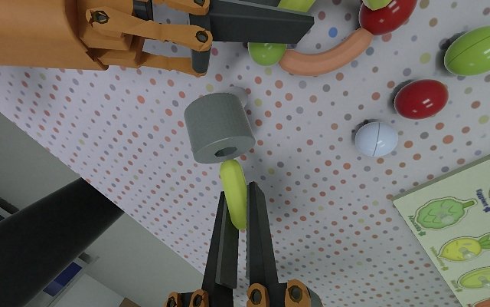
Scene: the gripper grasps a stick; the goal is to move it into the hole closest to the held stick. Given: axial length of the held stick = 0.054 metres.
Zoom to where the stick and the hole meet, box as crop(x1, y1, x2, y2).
crop(180, 130, 300, 250)
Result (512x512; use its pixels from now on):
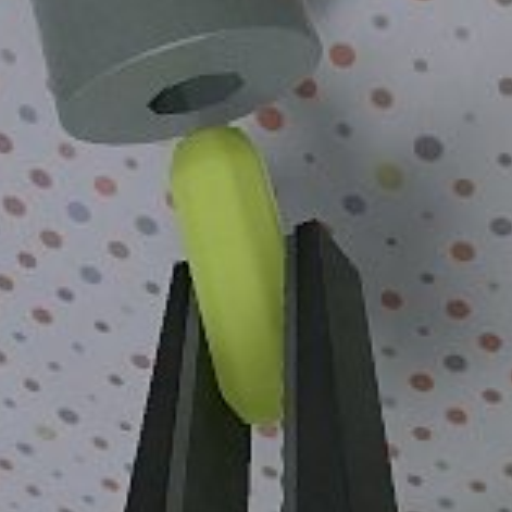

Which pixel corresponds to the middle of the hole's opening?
[196, 94]

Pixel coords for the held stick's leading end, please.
[207, 134]

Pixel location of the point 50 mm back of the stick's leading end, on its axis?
[276, 395]

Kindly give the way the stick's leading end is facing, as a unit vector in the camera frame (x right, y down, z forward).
[-0.27, -0.93, 0.24]

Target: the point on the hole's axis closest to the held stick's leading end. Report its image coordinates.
[207, 131]

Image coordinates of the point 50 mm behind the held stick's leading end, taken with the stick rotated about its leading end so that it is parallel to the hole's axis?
[286, 394]

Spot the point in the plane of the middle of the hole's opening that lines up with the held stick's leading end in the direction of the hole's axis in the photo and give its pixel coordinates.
[196, 97]

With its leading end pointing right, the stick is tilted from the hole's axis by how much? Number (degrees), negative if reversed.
2

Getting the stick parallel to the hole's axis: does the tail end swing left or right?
right

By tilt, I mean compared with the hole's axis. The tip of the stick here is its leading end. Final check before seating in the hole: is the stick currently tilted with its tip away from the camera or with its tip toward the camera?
It is tilted with its tip 3° toward the camera.

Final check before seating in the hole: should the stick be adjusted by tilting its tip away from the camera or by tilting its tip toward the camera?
It should be adjusted by tilting its tip 3° away from the camera.
